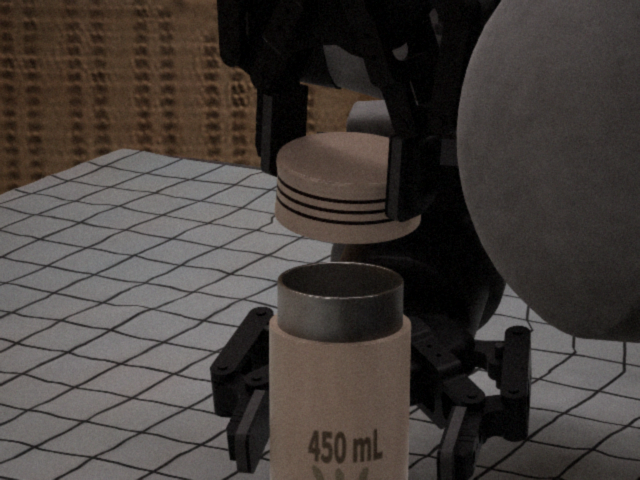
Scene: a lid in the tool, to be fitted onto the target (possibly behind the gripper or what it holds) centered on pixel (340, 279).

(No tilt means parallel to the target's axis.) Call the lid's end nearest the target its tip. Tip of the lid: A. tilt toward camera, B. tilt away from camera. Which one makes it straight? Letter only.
A

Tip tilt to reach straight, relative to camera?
7° toward the camera.

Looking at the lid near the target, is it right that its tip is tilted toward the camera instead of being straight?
No

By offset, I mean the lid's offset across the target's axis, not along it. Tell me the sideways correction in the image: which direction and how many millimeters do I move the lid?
Left, 2.9 mm

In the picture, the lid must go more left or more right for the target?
More left

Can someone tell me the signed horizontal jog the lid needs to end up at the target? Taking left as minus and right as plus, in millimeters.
-2.9 mm

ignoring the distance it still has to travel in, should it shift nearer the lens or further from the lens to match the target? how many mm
further from the lens, 4.9 mm

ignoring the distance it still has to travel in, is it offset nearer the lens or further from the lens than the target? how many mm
nearer the lens, 4.9 mm

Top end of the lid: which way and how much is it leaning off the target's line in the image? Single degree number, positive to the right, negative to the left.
2°

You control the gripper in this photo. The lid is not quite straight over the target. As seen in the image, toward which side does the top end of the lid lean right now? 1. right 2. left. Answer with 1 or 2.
1
